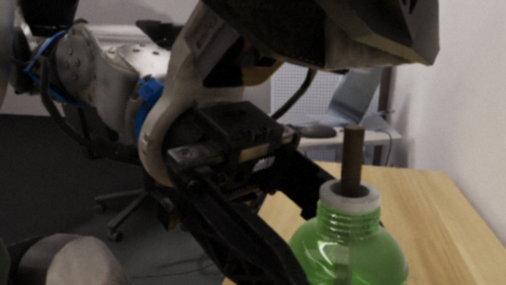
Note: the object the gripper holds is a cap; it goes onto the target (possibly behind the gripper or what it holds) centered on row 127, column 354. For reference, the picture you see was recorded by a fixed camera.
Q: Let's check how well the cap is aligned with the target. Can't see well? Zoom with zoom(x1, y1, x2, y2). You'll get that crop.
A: zoom(320, 30, 470, 180)
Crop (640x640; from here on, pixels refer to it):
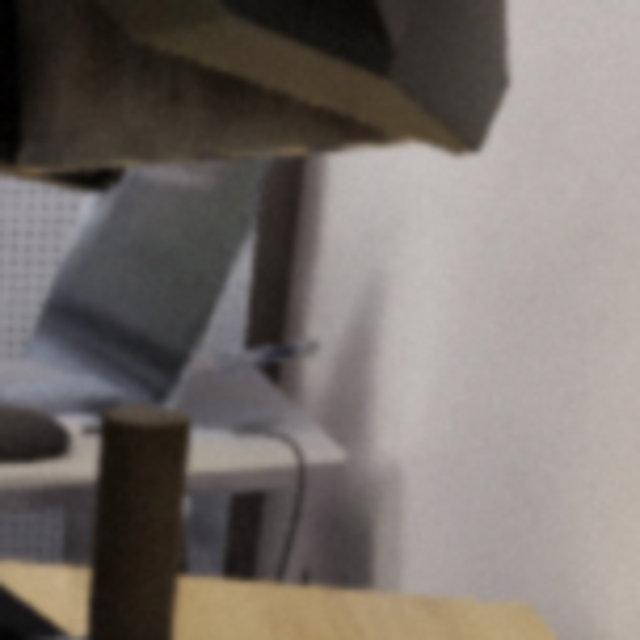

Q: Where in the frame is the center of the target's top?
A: (145, 414)

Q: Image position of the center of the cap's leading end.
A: (211, 159)

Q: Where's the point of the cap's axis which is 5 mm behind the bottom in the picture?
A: (211, 89)

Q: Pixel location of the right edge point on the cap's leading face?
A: (421, 143)

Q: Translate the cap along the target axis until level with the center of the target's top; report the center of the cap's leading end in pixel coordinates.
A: (187, 426)

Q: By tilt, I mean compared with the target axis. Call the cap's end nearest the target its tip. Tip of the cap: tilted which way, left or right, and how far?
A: 5.2° to the right

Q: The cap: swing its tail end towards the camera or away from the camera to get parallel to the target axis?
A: towards

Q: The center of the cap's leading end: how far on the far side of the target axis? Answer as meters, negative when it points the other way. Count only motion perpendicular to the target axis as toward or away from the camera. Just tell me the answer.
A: -0.003

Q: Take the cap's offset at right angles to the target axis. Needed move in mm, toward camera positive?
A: -3 mm
